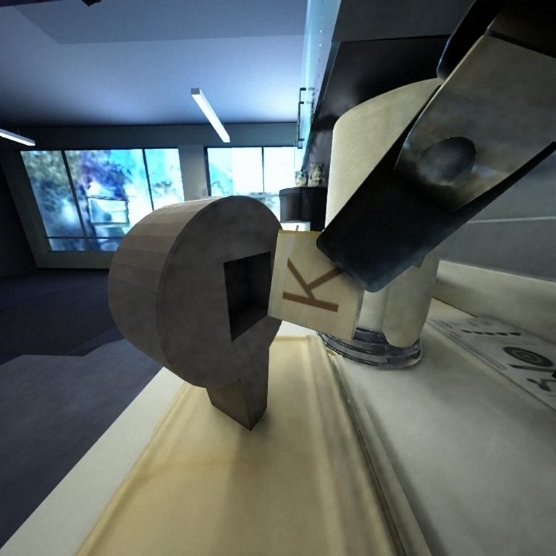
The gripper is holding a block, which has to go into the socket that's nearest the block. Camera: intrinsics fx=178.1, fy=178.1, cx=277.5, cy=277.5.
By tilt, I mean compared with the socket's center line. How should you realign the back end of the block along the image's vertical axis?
Tilt it up

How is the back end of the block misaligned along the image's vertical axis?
Tilted down

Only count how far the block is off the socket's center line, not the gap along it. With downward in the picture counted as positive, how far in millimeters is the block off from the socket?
-10.9 mm

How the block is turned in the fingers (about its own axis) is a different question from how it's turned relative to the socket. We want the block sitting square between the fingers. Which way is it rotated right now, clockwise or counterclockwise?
Right now it's rotated clockwise, by 10°.

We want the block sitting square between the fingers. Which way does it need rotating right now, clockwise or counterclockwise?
It needs rotating counterclockwise, by 10°.

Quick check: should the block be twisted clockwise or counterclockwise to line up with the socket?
counterclockwise

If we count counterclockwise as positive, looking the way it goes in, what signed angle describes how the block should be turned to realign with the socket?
13°

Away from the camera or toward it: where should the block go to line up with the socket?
Toward it

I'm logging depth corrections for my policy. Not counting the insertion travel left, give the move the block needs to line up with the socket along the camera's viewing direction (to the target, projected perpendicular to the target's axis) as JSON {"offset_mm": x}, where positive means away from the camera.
{"offset_mm": -1.4}

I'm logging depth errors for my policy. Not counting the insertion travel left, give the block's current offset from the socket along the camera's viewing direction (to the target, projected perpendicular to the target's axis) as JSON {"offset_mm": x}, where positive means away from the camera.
{"offset_mm": 1.4}
